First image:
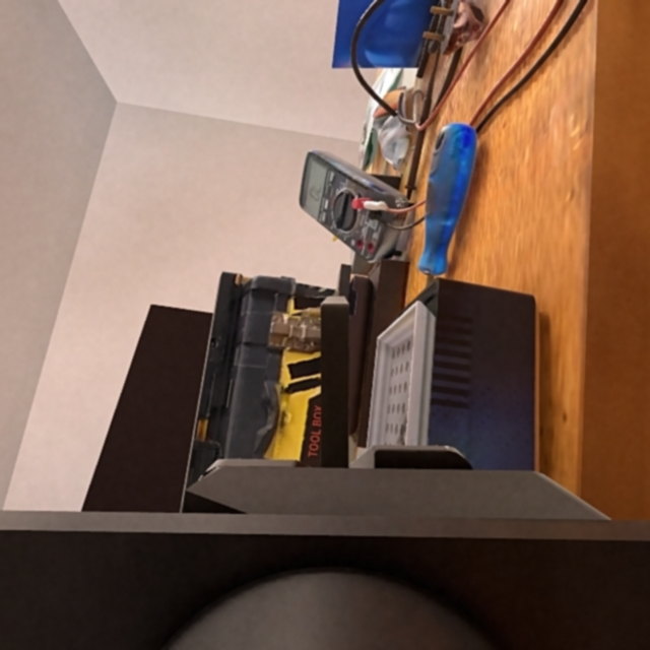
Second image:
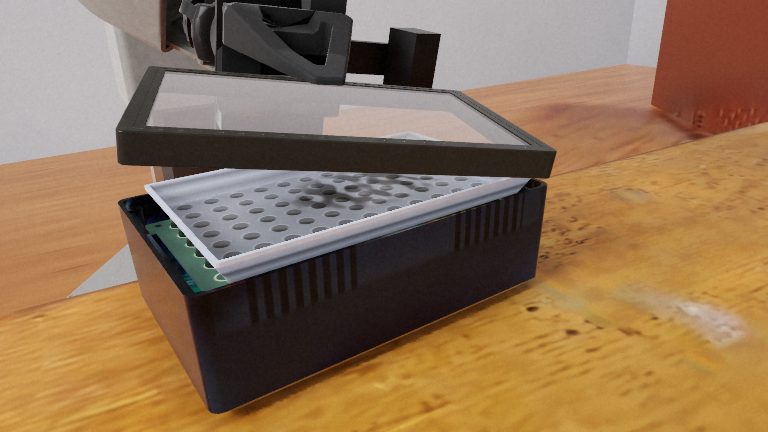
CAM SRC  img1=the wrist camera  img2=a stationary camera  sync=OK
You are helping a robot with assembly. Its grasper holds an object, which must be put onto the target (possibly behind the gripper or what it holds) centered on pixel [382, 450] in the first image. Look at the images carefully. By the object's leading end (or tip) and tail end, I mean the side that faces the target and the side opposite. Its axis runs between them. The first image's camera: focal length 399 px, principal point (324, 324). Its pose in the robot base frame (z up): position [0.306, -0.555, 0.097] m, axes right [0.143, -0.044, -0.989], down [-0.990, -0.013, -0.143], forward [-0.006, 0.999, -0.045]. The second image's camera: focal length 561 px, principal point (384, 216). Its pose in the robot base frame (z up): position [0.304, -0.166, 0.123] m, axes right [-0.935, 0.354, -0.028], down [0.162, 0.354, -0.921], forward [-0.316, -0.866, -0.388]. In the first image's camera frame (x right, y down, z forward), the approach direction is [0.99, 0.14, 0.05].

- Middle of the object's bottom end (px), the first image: (346, 445)
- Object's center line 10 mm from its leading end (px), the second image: (335, 104)
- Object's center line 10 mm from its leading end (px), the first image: (324, 445)
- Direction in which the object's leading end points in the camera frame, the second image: [-0.13, 0.90, 0.40]
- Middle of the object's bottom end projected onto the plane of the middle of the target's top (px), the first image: (383, 450)
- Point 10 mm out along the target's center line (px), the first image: (361, 447)
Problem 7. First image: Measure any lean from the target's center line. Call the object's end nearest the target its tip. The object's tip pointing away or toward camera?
toward
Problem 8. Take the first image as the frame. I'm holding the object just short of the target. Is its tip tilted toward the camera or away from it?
Toward the camera.
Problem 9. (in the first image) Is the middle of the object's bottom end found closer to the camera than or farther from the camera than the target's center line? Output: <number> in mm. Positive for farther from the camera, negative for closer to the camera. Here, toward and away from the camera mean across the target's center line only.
-3.6
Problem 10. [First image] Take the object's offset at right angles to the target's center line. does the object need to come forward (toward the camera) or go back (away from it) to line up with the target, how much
back, 3.6 mm
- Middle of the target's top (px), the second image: (341, 177)
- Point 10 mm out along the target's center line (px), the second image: (339, 152)
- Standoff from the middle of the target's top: 18.0 mm
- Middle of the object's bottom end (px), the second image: (333, 130)
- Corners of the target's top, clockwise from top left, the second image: (142, 185), (410, 130), (537, 170), (213, 265)
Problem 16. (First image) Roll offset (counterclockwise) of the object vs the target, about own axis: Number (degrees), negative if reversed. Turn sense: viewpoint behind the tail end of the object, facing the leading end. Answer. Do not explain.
-19
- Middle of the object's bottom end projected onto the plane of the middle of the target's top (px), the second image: (336, 175)
